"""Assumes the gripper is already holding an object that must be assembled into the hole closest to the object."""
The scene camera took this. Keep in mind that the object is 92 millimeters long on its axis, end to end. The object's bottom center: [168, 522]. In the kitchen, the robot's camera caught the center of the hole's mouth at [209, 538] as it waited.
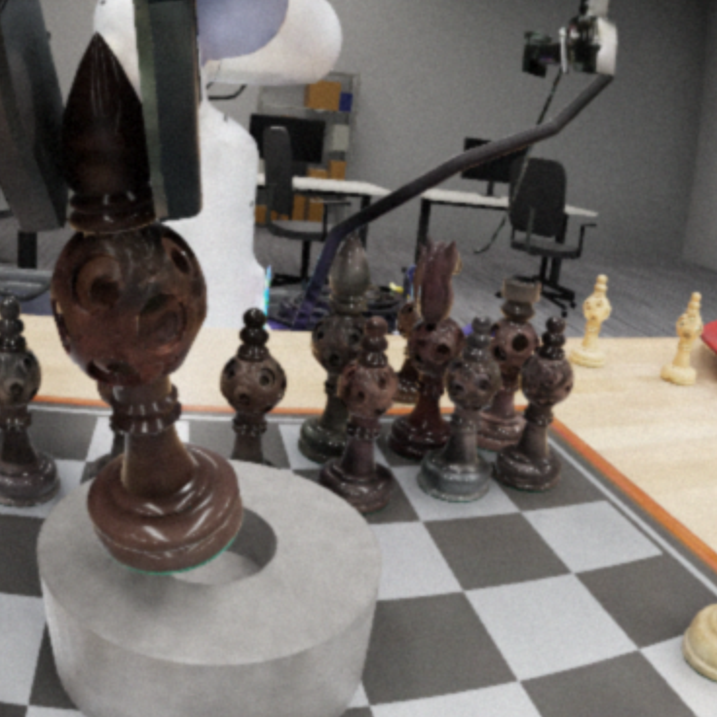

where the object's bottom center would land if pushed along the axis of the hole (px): [170, 576]
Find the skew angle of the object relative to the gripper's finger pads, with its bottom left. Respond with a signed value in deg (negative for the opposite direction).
1.0
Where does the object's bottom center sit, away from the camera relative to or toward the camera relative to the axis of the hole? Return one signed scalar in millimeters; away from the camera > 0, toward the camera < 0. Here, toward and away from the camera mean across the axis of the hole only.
-14
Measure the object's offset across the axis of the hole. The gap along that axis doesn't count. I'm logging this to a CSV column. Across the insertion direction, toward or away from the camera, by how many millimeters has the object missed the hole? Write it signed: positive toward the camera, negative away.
14
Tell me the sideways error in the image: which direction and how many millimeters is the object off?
Left, 9 mm
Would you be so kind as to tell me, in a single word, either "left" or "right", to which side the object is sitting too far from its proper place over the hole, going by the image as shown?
left
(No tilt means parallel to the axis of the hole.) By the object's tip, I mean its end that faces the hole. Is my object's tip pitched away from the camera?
Yes.
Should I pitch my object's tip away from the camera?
No.
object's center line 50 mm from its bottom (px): [124, 286]
